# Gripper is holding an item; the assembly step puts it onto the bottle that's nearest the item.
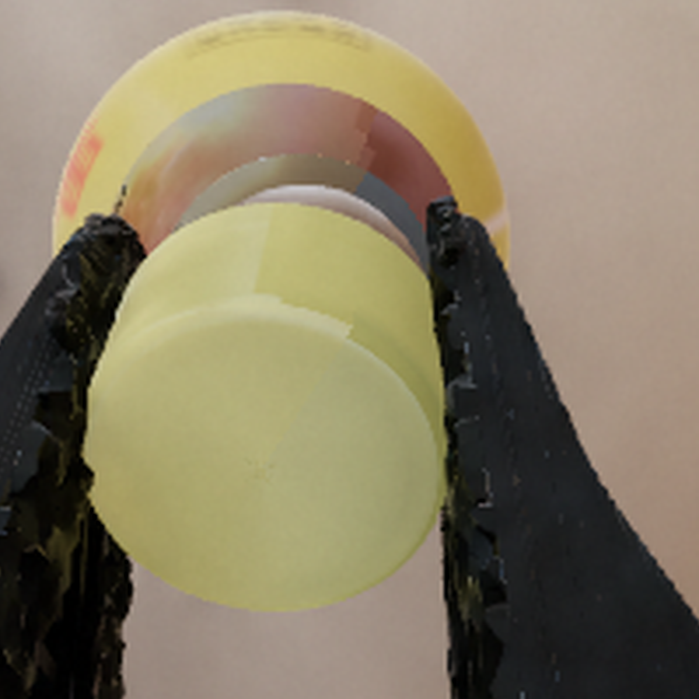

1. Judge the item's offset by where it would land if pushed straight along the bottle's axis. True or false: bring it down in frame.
True
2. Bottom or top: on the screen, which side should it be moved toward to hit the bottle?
bottom
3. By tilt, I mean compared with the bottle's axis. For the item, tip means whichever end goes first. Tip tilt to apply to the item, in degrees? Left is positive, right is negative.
+8°
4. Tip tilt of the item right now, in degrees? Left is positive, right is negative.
-8°
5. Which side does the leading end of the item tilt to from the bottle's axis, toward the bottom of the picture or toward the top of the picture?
Up
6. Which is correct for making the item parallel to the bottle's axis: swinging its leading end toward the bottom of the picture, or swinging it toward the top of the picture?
Down
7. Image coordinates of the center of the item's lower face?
(283, 353)
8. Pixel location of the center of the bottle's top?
(307, 324)
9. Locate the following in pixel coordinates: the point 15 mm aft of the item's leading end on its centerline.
(263, 456)
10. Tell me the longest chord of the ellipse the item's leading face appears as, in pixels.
338 px
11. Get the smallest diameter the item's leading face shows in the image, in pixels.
289 px
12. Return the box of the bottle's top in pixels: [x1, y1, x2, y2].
[186, 204, 427, 444]
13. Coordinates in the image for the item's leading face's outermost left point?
(116, 343)
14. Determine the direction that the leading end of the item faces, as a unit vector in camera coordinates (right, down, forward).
[0.06, -0.35, 0.93]
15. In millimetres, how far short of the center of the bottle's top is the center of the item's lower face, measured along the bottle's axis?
Can't tell exactly when looking along the axis: probably 7 to 21 mm. A side view would help.
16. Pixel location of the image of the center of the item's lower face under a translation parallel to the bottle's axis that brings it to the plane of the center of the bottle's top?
(276, 315)
